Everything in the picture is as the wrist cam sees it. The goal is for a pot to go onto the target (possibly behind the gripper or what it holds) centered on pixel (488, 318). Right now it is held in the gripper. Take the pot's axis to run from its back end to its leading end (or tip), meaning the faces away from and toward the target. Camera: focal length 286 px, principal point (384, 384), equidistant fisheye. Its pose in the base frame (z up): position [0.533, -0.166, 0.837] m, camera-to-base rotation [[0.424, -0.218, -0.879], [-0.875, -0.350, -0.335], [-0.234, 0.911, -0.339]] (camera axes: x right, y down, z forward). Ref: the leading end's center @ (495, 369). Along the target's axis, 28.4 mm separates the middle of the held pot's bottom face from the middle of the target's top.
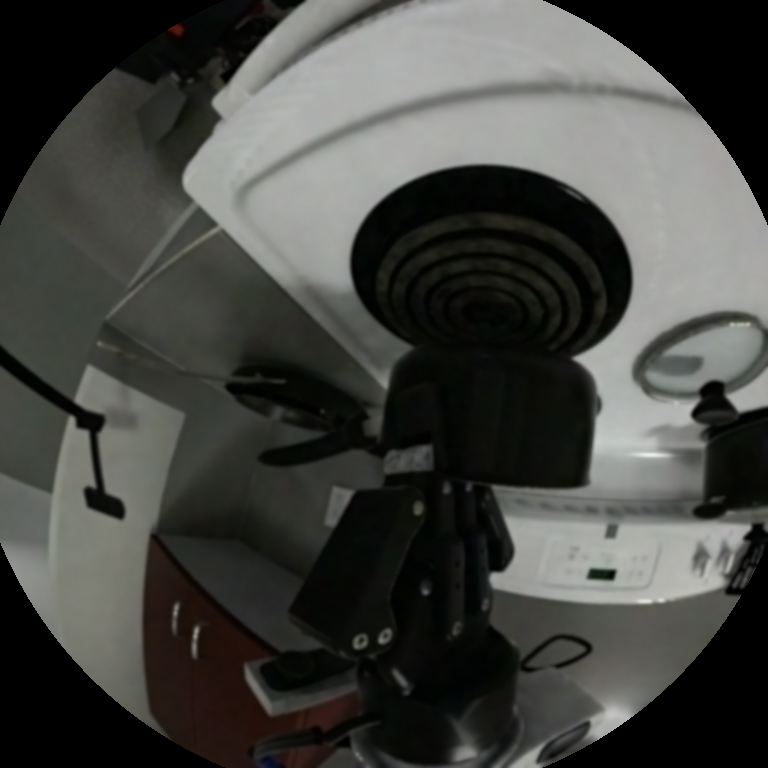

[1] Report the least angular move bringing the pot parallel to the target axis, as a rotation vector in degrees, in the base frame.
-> [-9, 10, 0]
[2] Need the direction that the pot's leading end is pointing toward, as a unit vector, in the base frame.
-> [0.17, 0.16, -0.97]
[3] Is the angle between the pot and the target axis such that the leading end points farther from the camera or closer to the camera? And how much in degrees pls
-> Closer, 13°
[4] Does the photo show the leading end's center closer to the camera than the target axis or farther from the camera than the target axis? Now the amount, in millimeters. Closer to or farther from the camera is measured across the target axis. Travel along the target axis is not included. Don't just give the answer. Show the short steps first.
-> Leading end at (495, 369), target at (488, 318)
Gap along the axis ≈ 28.4 mm
Pushed straight on, it lands at (497, 333)
Its miss has a component of 13.6 px farther from the camera
Scale that way ≈ 0.84 px/mm
Offset = 13.6 / 0.84 = 16.2 mm
Answer: Farther, 16.2 mm
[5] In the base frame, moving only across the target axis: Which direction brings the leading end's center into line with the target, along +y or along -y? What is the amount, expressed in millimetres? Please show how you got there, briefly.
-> Move right ≈ -6.8 mm, along [0.68, -0.73, 0.00]
Move farther from the camera ≈ -16.2 mm, along [-0.73, -0.68, 0.00]
y: -6.8 × -0.73 + -16.2 × -0.68 = 16.0 mm
Answer: +y, 16.0 mm
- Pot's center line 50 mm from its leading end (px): (486, 445)
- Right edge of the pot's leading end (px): (582, 378)
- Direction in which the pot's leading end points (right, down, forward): [0.16, -0.98, 0.13]
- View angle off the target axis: 54°
